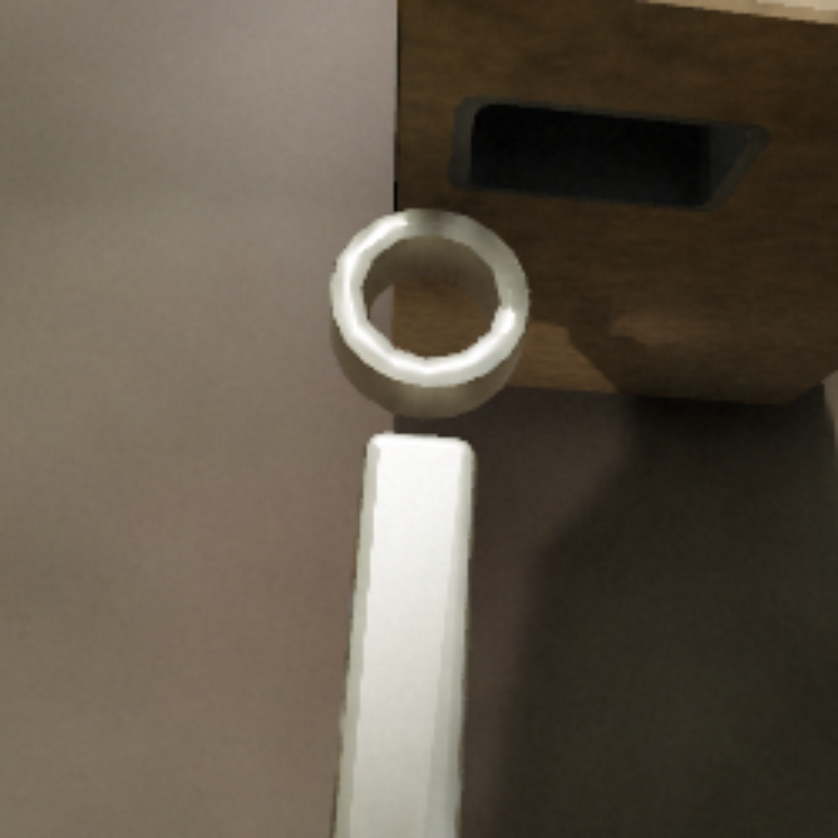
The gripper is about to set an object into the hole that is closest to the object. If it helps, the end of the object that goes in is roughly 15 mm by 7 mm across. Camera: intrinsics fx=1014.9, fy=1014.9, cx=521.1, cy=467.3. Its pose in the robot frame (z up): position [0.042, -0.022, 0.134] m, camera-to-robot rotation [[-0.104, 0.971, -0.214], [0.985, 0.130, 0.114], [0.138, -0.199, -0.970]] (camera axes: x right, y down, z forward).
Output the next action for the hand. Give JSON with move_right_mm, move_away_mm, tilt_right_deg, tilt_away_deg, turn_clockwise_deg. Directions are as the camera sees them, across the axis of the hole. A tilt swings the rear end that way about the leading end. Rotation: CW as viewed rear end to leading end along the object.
{"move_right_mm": 12.7, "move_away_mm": -1.5, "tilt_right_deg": 0, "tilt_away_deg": 6, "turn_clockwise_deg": 0}
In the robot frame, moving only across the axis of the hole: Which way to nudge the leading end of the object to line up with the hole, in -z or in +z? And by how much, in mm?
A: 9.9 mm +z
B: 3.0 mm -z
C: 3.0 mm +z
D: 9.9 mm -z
C
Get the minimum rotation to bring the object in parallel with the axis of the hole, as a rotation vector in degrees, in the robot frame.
[0, 6, 1]
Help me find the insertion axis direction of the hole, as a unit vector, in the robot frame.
[-1.00, -0.07, 0.00]
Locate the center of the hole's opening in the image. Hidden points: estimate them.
(601, 159)
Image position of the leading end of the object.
(434, 228)
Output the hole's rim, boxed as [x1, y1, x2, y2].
[463, 101, 757, 208]
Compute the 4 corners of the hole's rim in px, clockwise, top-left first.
(476, 101), (757, 131), (704, 208), (463, 185)
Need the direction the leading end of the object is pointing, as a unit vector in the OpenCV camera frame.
[0.03, -0.95, 0.32]
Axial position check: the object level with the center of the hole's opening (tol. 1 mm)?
No
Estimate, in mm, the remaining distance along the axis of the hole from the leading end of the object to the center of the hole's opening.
5.6 mm
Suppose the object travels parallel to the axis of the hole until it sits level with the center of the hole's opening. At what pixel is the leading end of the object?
(438, 162)
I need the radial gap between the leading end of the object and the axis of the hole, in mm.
12.8
